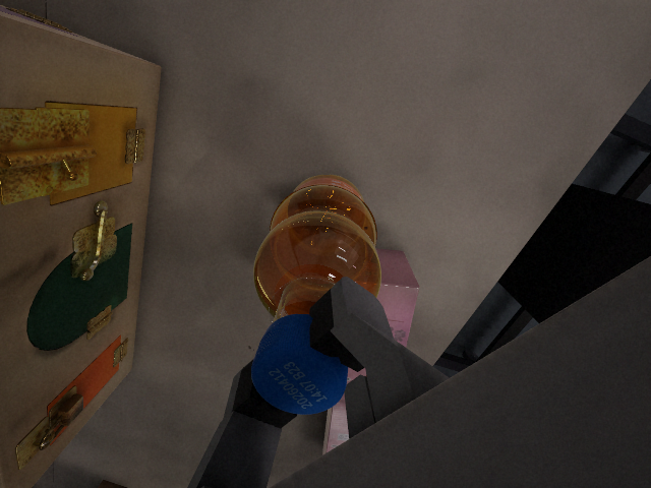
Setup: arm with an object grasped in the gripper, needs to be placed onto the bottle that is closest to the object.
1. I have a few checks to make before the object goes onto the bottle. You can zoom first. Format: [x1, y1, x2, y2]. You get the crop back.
[240, 210, 410, 380]
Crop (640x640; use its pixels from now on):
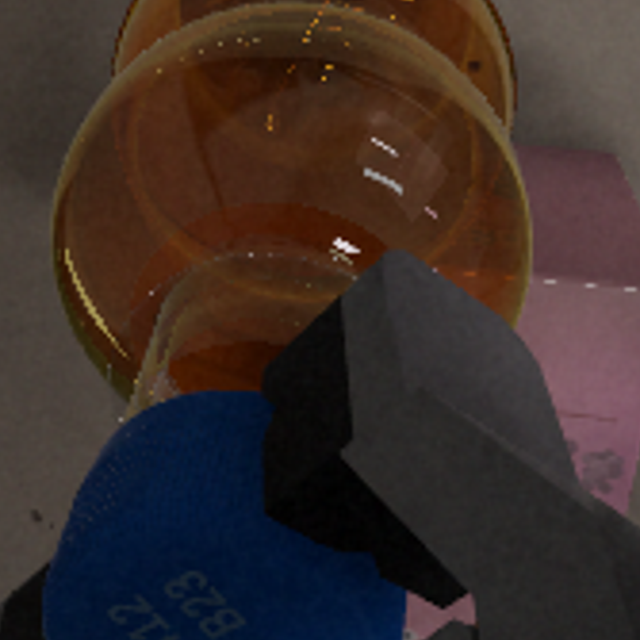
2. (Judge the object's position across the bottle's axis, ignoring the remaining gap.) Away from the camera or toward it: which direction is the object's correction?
Toward the camera.
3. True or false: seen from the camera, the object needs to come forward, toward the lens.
True
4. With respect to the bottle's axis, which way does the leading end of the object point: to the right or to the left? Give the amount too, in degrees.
3.3° right
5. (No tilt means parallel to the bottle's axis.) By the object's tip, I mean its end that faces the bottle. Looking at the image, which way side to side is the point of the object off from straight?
Right
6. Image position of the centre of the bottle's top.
(265, 416)
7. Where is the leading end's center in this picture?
(246, 517)
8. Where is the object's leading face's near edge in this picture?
(266, 387)
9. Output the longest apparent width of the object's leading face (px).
323
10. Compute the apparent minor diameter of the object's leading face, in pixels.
245
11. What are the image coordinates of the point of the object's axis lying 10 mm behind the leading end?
(225, 610)
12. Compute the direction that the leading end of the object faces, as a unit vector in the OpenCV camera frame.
[0.11, -0.39, 0.91]
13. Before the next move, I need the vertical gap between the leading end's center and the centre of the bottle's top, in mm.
11.3
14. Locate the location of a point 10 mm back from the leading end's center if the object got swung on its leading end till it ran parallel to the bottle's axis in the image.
(232, 611)
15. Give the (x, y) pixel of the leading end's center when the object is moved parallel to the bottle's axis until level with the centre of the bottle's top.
(260, 431)
